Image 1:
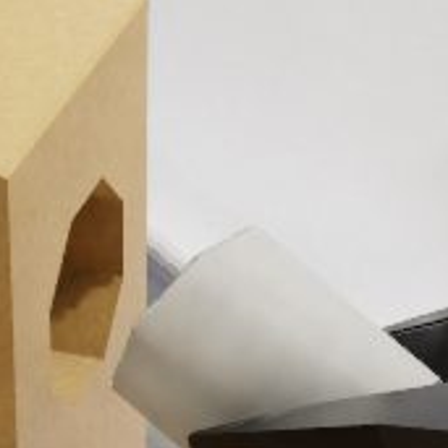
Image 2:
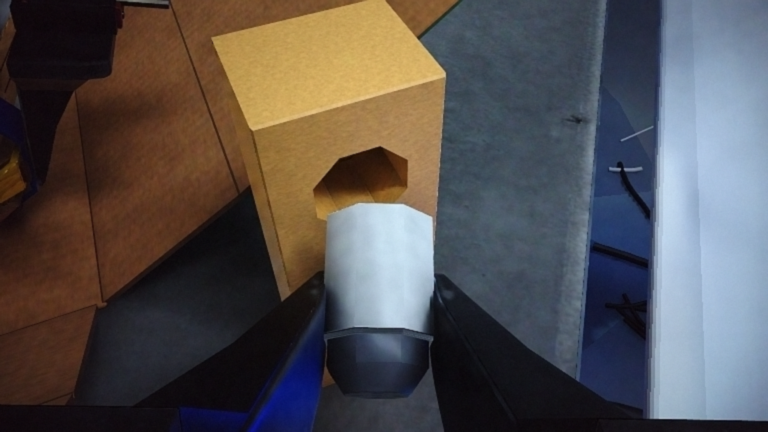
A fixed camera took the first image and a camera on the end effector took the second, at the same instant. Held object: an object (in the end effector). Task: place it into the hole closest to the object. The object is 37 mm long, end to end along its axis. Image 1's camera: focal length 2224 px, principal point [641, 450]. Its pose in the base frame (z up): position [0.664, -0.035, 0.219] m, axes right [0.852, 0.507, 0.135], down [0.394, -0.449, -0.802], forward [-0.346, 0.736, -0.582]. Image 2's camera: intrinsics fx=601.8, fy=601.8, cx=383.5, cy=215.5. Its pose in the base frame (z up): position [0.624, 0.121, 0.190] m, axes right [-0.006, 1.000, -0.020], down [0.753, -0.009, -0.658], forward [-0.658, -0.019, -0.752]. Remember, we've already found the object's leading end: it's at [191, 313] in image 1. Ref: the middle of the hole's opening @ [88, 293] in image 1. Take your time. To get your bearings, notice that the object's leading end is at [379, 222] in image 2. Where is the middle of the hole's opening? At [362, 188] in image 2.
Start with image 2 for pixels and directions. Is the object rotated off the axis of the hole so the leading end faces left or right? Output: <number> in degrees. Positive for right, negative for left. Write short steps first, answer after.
Leading end at [379, 222]
30 mm back along its center line: [377, 360]
If it were straight, that would be at [440, 331]
The difference has a component of 71.2 px left
At about 5.11 px/mm, that's 71.2 / 5.11 = 13.9 mm
Its tail end leans asin(13.9 / 30) = 28° that way, so its leading end points right
=> 28

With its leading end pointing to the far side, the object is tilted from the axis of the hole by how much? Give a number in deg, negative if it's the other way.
-12

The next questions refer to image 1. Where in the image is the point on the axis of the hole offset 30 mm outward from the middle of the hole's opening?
[369, 345]

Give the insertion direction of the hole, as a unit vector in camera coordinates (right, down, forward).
[-0.98, -0.18, 0.02]

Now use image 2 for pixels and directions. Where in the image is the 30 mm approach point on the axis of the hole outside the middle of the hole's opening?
[417, 286]

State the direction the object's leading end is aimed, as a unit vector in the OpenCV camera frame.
[0.01, -0.92, 0.38]

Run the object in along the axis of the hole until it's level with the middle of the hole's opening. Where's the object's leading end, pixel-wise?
[360, 188]

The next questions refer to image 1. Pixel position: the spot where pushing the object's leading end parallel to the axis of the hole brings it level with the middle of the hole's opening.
[87, 293]

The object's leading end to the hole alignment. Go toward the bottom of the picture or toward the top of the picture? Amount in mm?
0.0 mm
